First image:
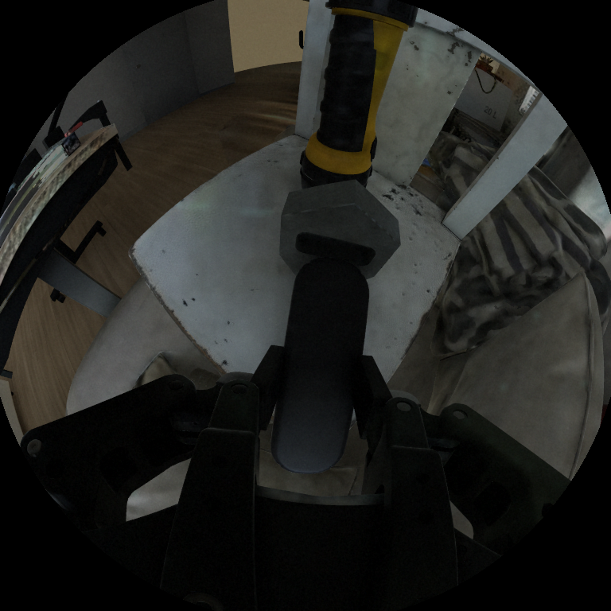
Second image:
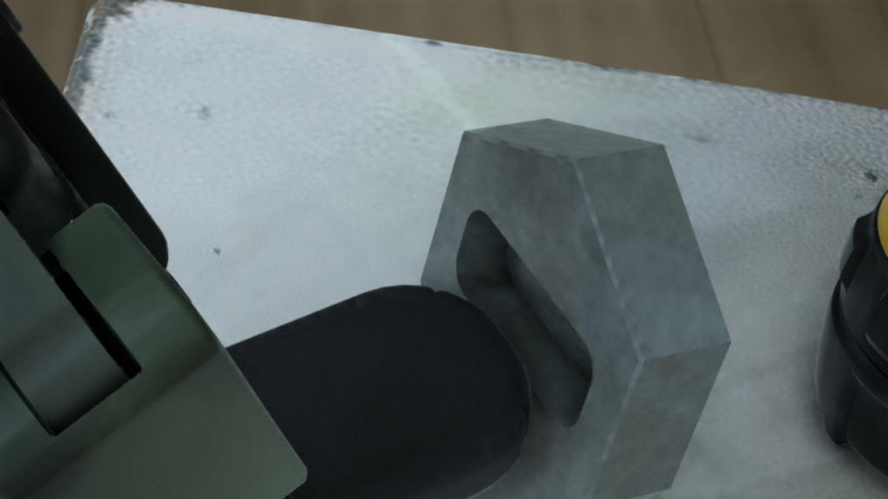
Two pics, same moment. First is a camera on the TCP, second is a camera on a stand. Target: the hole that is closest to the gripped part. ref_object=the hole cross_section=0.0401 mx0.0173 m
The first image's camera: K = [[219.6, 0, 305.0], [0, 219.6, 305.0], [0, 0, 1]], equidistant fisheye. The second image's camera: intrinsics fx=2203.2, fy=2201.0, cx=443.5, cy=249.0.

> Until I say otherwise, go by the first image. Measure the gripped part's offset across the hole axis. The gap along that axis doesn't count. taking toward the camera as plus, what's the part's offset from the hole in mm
-6.4 mm
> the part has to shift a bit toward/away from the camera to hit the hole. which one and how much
toward, 6.4 mm
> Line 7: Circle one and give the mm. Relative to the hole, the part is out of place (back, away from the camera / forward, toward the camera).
Back, away from the camera, 6.4 mm
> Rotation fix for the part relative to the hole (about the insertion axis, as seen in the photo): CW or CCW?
CCW
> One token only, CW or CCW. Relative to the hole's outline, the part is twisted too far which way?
CW
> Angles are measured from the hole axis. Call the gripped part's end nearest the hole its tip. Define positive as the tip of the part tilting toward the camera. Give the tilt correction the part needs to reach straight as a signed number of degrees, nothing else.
-13
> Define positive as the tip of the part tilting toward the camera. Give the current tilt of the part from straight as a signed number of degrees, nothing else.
13
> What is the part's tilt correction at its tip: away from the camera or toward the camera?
The tip needs 13° away from the camera.
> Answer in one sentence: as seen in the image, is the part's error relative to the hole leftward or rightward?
Its error is rightward.
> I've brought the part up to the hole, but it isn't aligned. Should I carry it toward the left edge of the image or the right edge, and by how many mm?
The left edge, 0.6 mm
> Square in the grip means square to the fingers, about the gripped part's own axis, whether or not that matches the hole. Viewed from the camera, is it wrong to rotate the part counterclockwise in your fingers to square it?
No
